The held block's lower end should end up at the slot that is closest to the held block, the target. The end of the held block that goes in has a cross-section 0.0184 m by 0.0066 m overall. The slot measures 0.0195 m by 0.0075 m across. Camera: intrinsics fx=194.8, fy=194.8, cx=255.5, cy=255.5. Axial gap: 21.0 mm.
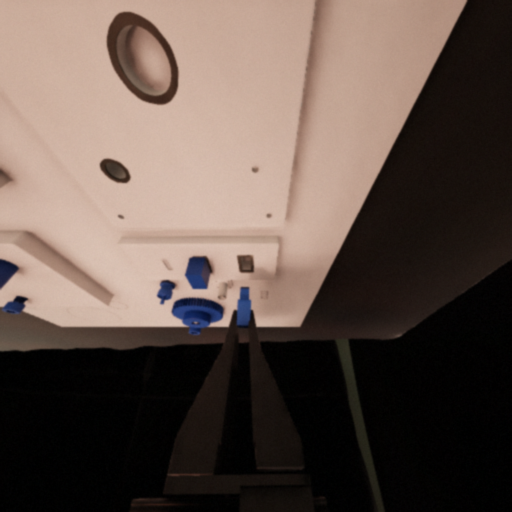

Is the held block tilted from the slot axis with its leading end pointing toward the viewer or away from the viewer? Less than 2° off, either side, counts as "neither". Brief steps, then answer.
If it were straight, the held block would be seen about 63° from end-on
It's seen about 71° from end-on
Its tail end leans 71 - 63 = 8° away from the viewer, so its leading end points toward the viewer
Answer: toward

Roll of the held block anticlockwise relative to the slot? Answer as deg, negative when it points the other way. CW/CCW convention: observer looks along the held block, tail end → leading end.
-6

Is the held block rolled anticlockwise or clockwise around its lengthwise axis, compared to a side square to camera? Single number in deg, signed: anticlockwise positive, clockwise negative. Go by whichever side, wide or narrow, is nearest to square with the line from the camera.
-2

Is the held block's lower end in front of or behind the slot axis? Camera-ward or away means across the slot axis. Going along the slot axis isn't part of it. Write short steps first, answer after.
Leading end at [244, 291], slot at [246, 264]
Gap along the axis ≈ 21.0 mm
Pushed straight in, it lands at [245, 268]
Its miss has a component of 4.0 px away from the viewer
Scale that way ≈ 0.69 px/mm
Offset = 4.0 / 0.69 = 5.8 mm
Answer: behind
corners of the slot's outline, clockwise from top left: [240, 257], [250, 257], [251, 271], [242, 271]
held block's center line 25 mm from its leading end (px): [243, 325]
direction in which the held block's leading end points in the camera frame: [0.01, -0.87, 0.49]
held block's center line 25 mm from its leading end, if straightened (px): [242, 323]
